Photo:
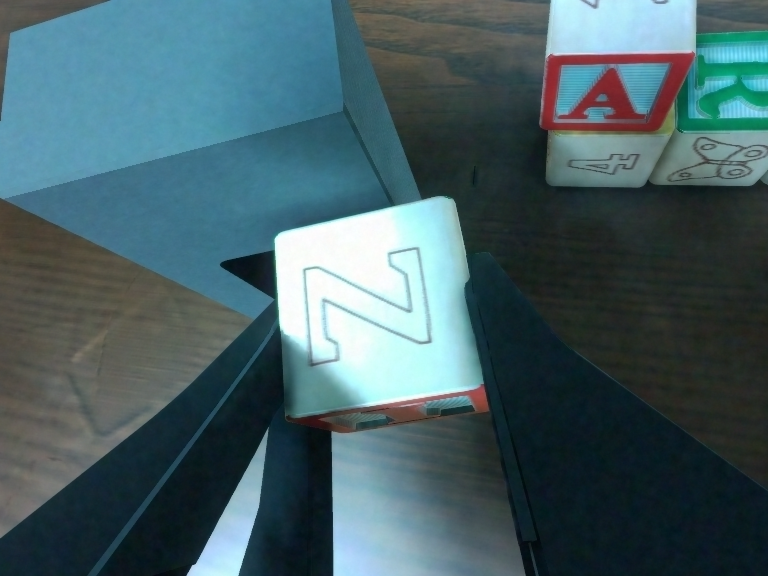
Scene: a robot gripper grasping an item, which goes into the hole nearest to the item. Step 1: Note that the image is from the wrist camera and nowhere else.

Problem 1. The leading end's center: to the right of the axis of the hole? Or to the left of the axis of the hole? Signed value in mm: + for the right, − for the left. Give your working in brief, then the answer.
Leading end at (379, 249), hole at (316, 271)
Gap along the axis ≈ 4.1 mm
Pushed straight in, it lands at (377, 228)
Its miss has a component of 64.6 px to the right
Scale that way ≈ 4.98 px/mm
Offset = 64.6 / 4.98 = 13.0 mm
=> 13.0
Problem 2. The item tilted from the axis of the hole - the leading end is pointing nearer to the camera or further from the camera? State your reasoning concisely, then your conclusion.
Leading end at (379, 249)
20 mm back along its center line: (394, 355)
If it were straight, that would be at (394, 356)
The difference has a component of 1.1 px nearer to the camera
At about 1.14 px/mm, that's 1.1 / 1.14 = 1.0 mm
Its back end leans asin(1.0 / 20) = 3° that way, so its leading end points further from the camera
=> Further
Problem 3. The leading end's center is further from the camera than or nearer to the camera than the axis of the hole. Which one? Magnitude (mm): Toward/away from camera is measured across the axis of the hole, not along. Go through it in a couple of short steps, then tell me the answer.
Leading end at (379, 249), hole at (316, 271)
Gap along the axis ≈ 4.1 mm
Pushed straight in, it lands at (377, 228)
Its miss has a component of 35.5 px nearer to the camera
Scale that way ≈ 1.88 px/mm
Offset = 35.5 / 1.88 = 18.9 mm
=> Nearer, 18.9 mm
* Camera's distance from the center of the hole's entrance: 11.7 cm
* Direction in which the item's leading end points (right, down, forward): [-0.12, -0.93, 0.35]
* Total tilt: 3°
